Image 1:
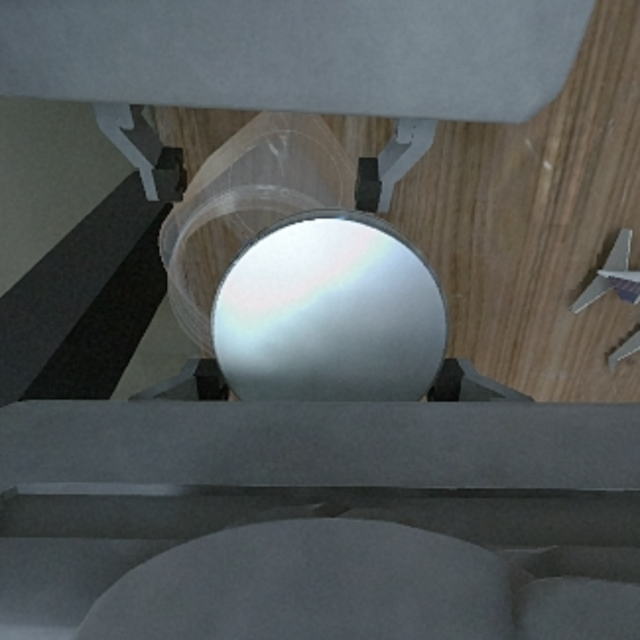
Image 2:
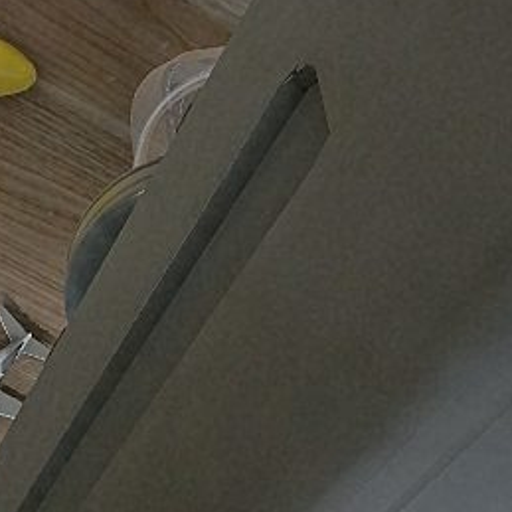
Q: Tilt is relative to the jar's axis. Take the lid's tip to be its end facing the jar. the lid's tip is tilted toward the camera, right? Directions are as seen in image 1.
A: no
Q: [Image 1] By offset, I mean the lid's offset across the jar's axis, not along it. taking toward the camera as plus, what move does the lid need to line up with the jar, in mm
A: -3.3 mm
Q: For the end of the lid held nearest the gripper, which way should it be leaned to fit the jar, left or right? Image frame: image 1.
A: right
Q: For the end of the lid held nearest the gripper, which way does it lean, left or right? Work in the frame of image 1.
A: left
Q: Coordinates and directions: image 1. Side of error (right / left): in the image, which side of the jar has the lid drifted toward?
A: Right
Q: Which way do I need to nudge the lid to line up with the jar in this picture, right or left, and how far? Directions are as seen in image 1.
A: Left, 26.8 mm
